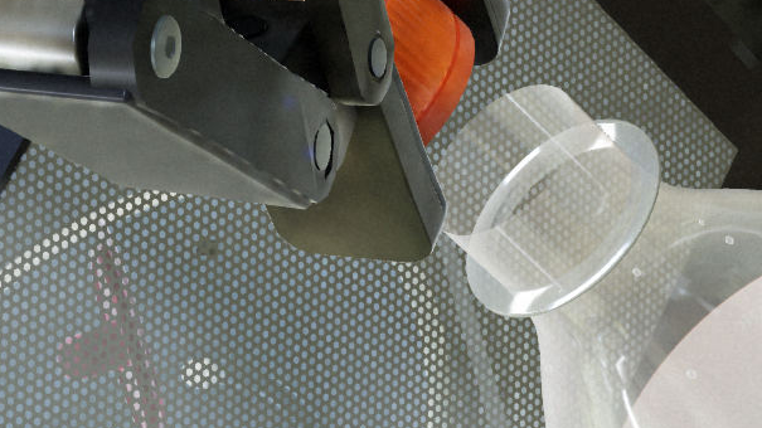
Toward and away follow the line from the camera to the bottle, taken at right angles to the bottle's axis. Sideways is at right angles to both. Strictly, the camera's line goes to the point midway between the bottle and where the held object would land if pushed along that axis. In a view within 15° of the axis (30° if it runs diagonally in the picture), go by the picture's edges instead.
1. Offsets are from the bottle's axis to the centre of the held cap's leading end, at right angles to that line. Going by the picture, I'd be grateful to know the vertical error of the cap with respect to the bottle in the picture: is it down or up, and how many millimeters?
Down, 5 mm
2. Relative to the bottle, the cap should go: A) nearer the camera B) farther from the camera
B
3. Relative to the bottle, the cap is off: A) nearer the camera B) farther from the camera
A
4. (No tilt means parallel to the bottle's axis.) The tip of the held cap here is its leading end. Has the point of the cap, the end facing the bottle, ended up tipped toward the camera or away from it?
Toward the camera
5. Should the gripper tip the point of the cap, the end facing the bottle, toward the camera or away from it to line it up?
Away from it
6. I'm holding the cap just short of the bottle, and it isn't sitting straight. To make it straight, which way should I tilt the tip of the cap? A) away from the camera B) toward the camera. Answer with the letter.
A
